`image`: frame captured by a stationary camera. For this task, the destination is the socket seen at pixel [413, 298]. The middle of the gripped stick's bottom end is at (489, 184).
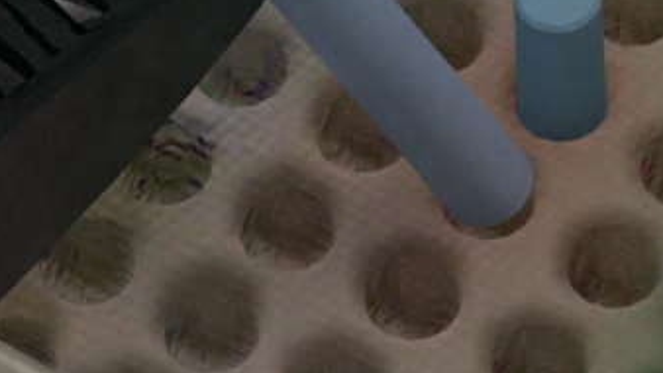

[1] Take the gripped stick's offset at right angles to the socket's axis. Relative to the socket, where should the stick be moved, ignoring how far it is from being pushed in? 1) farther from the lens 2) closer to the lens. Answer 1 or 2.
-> 2
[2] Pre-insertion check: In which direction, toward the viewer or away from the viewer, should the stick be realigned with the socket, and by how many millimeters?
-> Toward the viewer, 10 mm
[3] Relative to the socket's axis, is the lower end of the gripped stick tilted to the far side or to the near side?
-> far side
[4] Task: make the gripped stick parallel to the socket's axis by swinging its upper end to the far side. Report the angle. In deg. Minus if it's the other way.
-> 5
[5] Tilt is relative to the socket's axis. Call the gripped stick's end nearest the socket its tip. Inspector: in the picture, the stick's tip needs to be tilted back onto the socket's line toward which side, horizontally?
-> Left
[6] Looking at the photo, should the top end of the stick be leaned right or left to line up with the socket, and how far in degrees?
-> Right, 19°
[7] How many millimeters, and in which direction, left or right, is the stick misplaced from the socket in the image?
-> 7 mm, right
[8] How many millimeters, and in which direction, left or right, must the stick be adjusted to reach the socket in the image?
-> 7 mm, left
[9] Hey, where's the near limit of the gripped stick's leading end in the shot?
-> (493, 226)
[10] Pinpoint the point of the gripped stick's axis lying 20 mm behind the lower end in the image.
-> (410, 92)
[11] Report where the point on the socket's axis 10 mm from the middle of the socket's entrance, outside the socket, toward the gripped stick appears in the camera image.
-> (409, 240)
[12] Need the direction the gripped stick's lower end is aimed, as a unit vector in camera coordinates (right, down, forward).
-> [0.36, 0.40, 0.84]
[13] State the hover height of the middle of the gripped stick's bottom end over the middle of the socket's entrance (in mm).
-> 3
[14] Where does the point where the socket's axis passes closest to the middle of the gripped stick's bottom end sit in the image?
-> (412, 283)
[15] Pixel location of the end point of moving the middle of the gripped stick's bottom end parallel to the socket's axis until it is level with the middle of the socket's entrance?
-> (489, 199)
